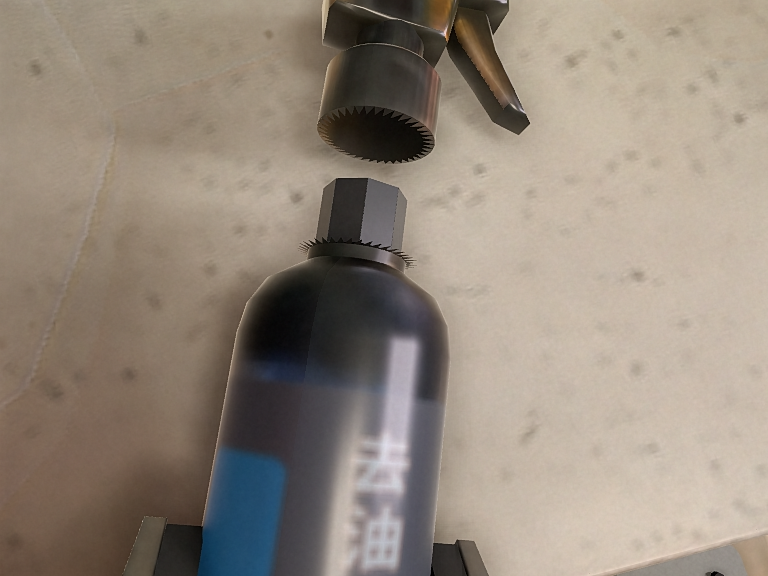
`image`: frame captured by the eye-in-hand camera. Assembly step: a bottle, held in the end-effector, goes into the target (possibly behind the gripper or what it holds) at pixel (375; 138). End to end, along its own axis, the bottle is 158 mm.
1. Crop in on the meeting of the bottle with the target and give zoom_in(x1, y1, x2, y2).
zoom_in(100, 50, 560, 510)
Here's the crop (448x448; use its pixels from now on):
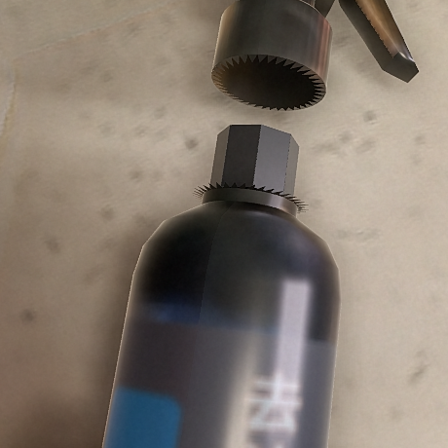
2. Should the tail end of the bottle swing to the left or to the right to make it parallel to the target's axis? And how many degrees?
left, 1°
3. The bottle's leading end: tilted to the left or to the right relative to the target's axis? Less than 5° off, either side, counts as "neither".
neither
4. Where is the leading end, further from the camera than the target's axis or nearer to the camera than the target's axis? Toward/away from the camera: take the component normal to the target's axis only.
further
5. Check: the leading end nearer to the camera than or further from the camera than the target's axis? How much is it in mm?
further, 2 mm
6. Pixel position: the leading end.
[258, 140]
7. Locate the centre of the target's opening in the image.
[268, 86]
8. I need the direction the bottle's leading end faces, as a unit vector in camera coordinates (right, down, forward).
[0.12, -0.97, 0.21]
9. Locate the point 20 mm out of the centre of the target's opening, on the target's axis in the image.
[257, 159]
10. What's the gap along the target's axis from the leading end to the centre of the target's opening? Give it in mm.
14 mm
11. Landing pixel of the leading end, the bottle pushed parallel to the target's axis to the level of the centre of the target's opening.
[266, 88]
